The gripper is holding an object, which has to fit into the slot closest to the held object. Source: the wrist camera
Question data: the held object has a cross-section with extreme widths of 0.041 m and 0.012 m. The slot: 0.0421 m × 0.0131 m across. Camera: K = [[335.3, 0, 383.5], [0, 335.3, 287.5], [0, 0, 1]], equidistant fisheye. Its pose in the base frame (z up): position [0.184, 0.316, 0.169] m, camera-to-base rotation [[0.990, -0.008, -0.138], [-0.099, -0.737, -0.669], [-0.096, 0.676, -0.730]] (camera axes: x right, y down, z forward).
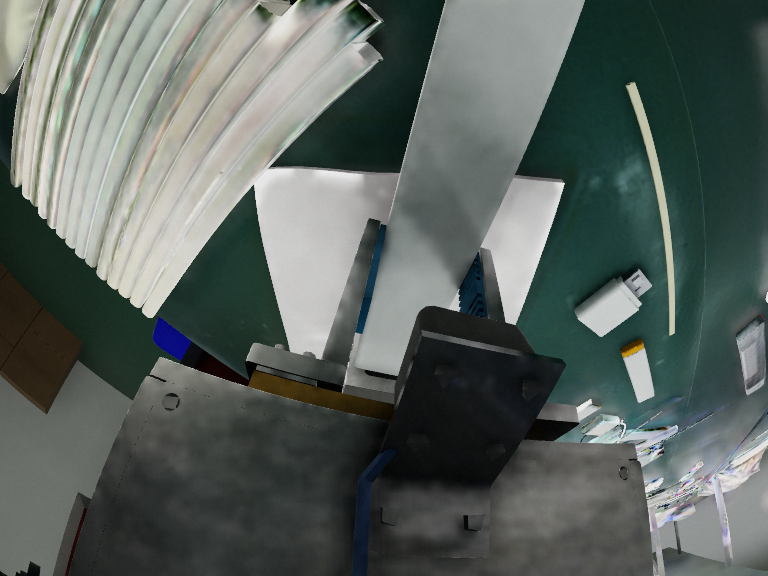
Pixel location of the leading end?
(383, 365)

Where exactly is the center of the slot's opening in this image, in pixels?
(394, 372)

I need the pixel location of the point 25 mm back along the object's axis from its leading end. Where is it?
(391, 346)

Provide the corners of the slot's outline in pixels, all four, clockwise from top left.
(365, 358), (424, 369), (423, 385), (363, 374)

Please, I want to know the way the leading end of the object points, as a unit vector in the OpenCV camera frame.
[-0.19, 0.66, 0.72]

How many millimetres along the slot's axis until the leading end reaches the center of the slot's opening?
3.4 mm

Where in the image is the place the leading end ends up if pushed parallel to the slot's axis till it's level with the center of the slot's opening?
(382, 368)

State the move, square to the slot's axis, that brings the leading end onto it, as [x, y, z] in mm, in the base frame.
[8.2, -2.6, 1.3]

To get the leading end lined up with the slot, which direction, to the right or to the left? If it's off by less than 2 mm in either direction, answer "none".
Right

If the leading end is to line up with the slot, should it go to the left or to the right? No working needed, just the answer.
Right

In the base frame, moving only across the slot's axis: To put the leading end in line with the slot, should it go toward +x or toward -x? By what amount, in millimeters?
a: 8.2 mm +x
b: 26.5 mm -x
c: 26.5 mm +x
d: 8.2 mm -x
a

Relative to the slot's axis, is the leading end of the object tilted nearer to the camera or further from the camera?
Further

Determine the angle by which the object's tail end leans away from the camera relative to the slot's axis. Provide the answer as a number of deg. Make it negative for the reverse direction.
-4

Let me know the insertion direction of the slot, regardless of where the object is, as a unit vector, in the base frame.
[-0.30, -0.95, 0.00]

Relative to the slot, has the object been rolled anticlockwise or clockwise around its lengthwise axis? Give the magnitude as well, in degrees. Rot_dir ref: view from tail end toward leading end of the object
1 degree clockwise

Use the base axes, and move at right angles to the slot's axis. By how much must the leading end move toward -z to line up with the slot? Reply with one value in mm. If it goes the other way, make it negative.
-1.3
